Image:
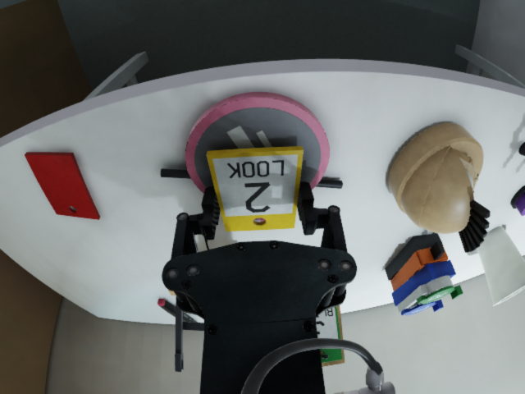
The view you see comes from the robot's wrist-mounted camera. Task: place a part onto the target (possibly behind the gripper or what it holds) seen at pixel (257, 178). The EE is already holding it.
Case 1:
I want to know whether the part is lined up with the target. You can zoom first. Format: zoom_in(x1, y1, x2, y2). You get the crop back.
zoom_in(150, 50, 390, 290)
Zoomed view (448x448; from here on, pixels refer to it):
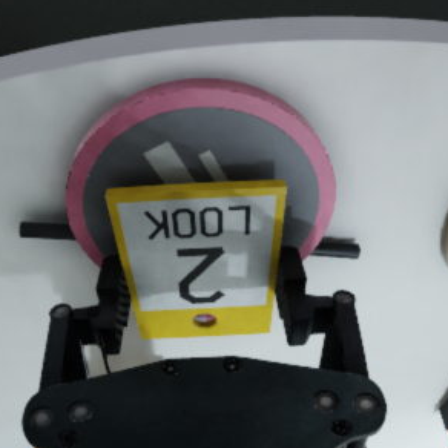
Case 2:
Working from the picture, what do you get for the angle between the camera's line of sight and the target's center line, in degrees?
43.3°
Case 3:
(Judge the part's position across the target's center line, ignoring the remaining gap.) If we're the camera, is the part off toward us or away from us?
away from us
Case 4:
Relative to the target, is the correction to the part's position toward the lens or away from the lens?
Toward the lens
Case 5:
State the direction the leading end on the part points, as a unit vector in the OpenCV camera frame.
[-0.04, -0.75, 0.66]
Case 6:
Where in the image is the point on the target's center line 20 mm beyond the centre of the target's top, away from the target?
(202, 281)
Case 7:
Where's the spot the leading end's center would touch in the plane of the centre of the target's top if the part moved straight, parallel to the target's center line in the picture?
(200, 251)
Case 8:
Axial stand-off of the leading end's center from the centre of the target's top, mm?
8.4 mm
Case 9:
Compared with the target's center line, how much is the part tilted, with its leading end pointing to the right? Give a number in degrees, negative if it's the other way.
1.0
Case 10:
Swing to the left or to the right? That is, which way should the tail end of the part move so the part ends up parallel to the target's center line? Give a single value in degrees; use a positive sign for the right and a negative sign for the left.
1.0
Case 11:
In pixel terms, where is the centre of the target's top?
(200, 239)
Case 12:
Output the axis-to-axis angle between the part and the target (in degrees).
1.7°
